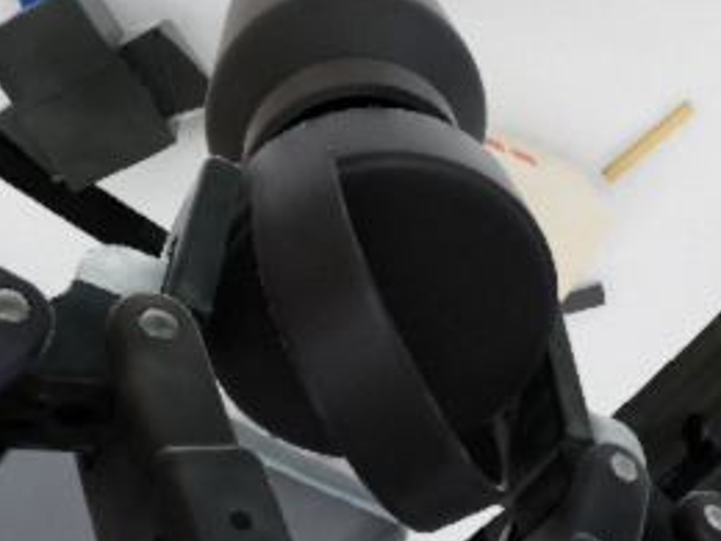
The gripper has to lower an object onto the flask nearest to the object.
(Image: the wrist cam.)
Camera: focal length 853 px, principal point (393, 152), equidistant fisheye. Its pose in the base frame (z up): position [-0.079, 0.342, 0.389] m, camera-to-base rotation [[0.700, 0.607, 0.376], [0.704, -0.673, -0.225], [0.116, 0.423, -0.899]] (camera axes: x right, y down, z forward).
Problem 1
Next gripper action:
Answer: Tilt the object's tail end 3° away from the viewer, pivoting on its leading end. Move the object 2.6 mm away from the viewer. Then slide it straight on.
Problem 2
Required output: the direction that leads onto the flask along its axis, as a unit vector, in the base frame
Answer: [0.00, 0.00, -1.00]
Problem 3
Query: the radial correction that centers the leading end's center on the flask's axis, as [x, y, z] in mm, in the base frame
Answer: [2.1, -1.6, 0.0]
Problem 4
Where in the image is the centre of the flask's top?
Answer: (358, 194)
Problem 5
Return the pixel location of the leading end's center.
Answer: (370, 259)
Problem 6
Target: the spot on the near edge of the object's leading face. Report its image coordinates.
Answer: (344, 108)
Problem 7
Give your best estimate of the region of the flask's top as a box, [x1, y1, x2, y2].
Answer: [241, 84, 473, 291]
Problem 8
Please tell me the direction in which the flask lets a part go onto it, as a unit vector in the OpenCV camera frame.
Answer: [-0.12, -0.42, 0.90]
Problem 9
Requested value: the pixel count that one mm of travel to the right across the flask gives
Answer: 4.6
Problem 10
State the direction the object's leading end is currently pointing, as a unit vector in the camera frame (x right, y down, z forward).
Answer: [-0.12, -0.37, 0.92]
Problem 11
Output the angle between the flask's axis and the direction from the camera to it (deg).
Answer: 28°
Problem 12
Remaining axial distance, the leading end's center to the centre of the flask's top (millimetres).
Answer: 31.0 mm
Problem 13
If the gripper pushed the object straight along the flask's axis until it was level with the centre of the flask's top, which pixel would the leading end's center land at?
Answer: (357, 183)
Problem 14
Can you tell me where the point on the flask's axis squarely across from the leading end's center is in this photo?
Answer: (372, 271)
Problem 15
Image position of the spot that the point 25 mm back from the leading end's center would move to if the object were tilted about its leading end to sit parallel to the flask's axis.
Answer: (384, 342)
